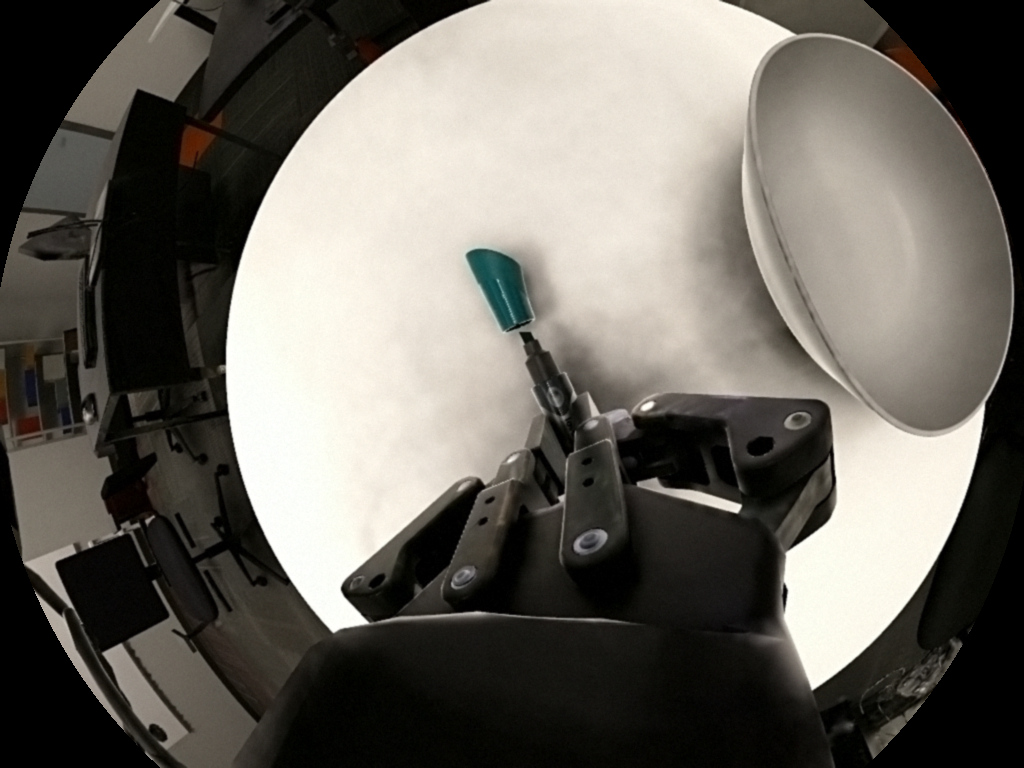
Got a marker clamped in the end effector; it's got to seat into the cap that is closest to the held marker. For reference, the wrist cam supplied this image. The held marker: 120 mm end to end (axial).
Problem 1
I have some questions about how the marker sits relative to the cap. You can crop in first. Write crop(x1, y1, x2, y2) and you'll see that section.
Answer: crop(460, 300, 560, 400)
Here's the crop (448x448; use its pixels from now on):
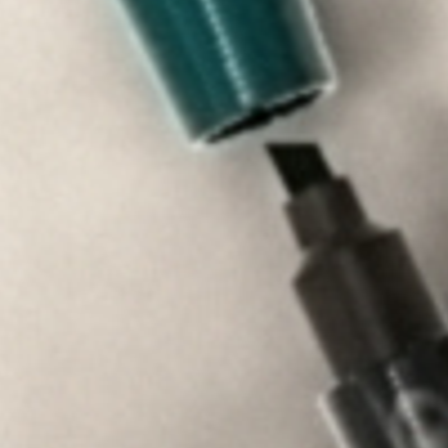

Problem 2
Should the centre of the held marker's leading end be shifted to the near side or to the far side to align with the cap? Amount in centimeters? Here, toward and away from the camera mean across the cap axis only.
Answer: Hard to tell from this view: probably between 0.80 cm to the near side and 0.90 cm to the far side. A closer look or another angle would help.

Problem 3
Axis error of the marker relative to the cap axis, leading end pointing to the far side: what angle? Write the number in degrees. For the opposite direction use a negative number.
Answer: 6

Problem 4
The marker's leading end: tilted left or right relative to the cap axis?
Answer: left

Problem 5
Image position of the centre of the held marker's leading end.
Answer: (280, 140)

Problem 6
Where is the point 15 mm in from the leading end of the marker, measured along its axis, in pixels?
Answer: (346, 277)

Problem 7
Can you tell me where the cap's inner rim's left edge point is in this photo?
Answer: (201, 144)

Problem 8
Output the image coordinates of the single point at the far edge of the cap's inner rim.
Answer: (267, 123)

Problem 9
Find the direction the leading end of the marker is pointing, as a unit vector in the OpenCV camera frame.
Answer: [-0.42, -0.90, 0.08]

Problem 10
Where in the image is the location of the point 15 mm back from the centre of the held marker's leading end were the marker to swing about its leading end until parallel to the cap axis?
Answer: (341, 281)

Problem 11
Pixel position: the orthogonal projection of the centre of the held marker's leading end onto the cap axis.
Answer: (277, 146)

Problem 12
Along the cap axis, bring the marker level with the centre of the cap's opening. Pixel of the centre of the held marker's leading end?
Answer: (266, 109)

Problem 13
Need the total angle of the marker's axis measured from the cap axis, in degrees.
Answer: 6°
